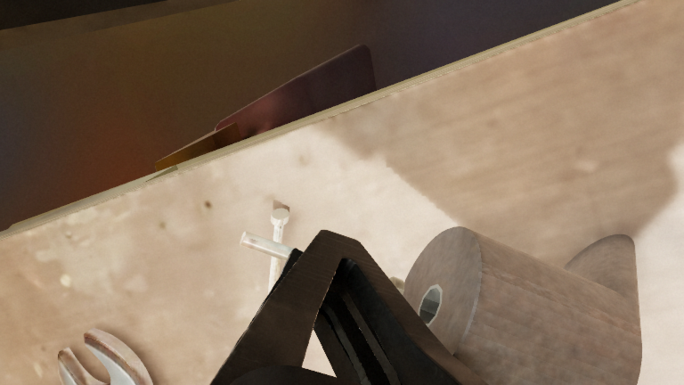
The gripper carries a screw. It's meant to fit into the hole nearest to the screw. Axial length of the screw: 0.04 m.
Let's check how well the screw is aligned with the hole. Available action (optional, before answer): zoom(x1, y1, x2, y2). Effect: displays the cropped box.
zoom(360, 240, 490, 370)
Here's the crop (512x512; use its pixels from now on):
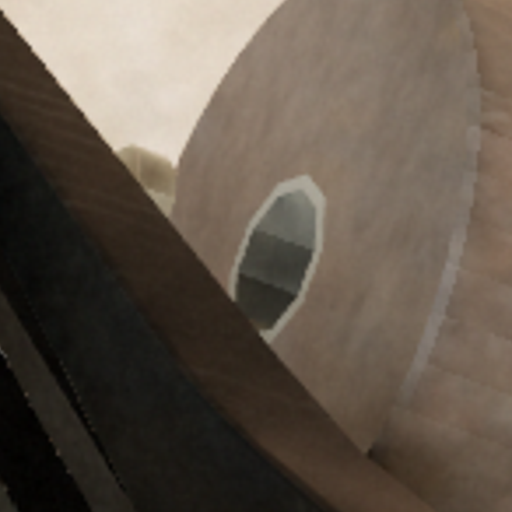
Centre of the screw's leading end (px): (153, 208)
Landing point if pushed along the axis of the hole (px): (313, 269)
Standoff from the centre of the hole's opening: 11.5 mm

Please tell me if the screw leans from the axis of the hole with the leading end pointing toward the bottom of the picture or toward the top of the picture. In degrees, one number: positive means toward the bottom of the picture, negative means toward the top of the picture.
-2

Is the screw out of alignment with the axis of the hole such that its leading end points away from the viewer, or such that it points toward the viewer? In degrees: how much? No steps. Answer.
0°
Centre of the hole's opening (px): (274, 261)
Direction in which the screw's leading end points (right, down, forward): [0.91, 0.35, 0.25]

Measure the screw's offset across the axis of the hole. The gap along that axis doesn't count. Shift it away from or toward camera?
Away
